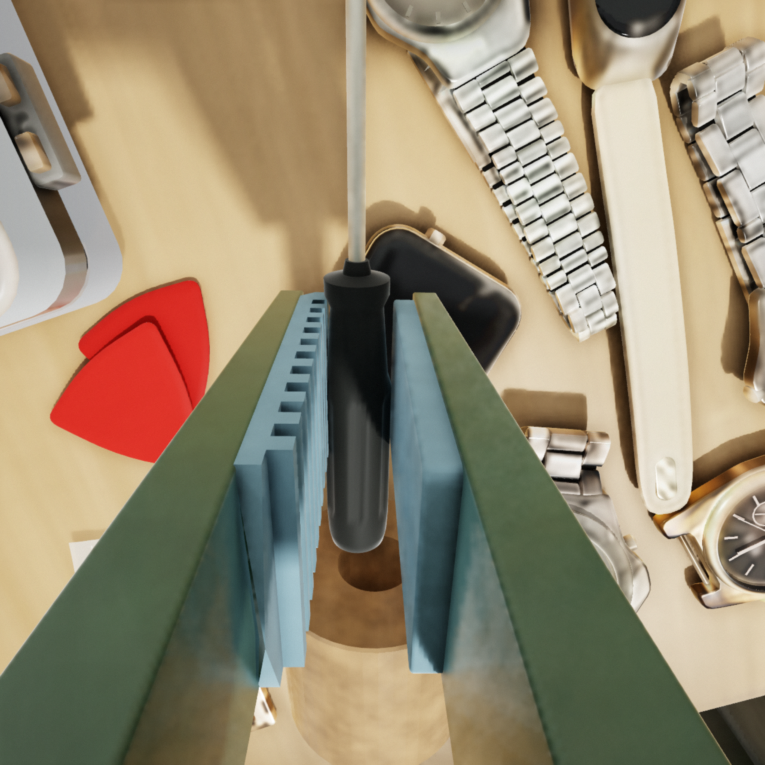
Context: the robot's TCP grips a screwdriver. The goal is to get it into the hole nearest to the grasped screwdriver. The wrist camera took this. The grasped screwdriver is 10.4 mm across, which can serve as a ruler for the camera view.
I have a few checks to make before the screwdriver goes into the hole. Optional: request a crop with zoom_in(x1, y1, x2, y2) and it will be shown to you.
zoom_in(150, 300, 510, 660)
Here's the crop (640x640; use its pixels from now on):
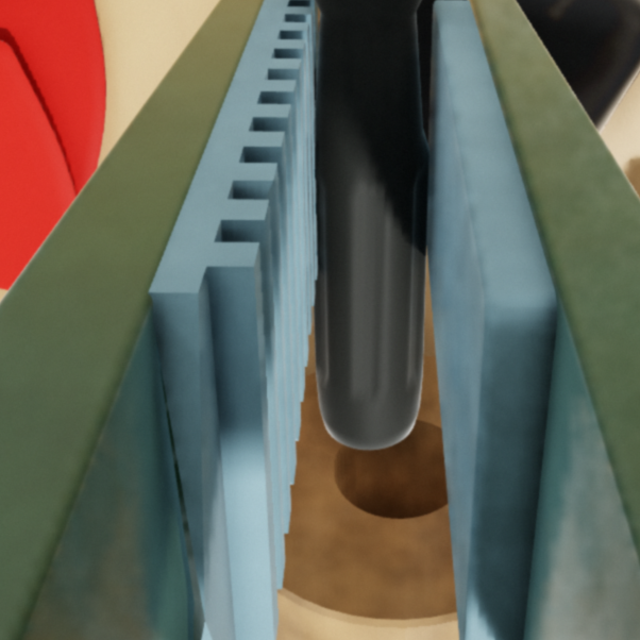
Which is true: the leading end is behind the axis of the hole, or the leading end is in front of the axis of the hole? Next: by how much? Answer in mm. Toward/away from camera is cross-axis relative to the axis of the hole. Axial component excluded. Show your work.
Leading end at [369, 423], hole at [400, 465]
Gap along the axis ≈ 10.6 mm
Pushed straight in, it lands at [372, 500]
Its miss has a component of 34.4 px toward the viewer
Scale that way ≈ 7.04 px/mm
Offset = 34.4 / 7.04 = 4.9 mm
Answer: in front, 4.9 mm
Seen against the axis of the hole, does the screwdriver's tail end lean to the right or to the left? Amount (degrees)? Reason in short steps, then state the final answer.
Leading end at [369, 423]
30 mm back along its center line: [368, 160]
If it were straight, that would be at [361, 157]
The difference has a component of 6.7 px to the right
At about 11.61 px/mm, that's 6.7 / 11.61 = 0.6 mm
Its tail end leans asin(0.6 / 30) = 1° that way, so its leading end points to the left
Answer: right, 1°
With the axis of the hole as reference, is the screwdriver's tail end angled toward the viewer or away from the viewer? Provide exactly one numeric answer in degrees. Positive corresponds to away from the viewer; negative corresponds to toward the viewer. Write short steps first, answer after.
If it were straight, the screwdriver would be seen about 48° from end-on
It's seen about 46° from end-on
Its tail end leans 48 - 46 = 2° toward the viewer, so its leading end points away from the viewer
Answer: -2
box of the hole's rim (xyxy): [333, 418, 467, 518]
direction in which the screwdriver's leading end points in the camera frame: [-0.02, 0.89, 0.46]
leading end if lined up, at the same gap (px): [399, 390]
